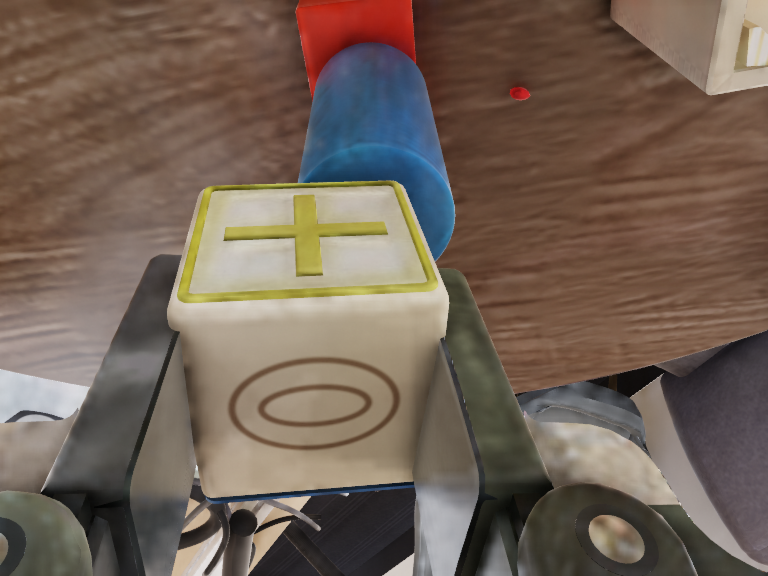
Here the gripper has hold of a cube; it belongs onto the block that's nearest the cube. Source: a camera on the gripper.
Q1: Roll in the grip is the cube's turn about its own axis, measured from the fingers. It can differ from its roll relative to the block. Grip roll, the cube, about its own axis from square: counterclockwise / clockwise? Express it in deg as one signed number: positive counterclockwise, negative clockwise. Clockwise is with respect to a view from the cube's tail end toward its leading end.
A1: 5
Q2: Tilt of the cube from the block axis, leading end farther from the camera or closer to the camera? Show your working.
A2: If it were straight, the cube would be seen about 37° from end-on
It's seen about 30° from end-on
Its tail end leans 37 - 30 = 7° closer to the camera, so its leading end points farther from the camera
Answer: Farther
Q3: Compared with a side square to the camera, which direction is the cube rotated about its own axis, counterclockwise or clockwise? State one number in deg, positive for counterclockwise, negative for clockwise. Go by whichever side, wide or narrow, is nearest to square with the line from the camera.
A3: 2
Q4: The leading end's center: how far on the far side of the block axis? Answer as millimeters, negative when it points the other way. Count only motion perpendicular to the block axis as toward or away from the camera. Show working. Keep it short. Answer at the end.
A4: Leading end at x=307, y=271, block at x=374, y=224
Gap along the axis ≈ 15.4 mm
Pushed straight on, it lands at x=313, y=219
Its miss has a component of 2.6 px closer to the camera
Scale that way ≈ 4.75 px/mm
Offset = 2.6 / 4.75 = 0.5 mm
Answer: -0.5
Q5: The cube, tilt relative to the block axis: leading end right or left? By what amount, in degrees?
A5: Left, 4 degrees
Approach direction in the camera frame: [-0.03, -0.62, 0.78]
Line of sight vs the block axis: 32 degrees
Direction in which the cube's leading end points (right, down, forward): [-0.11, -0.53, 0.84]
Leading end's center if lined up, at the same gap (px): x=376, y=277
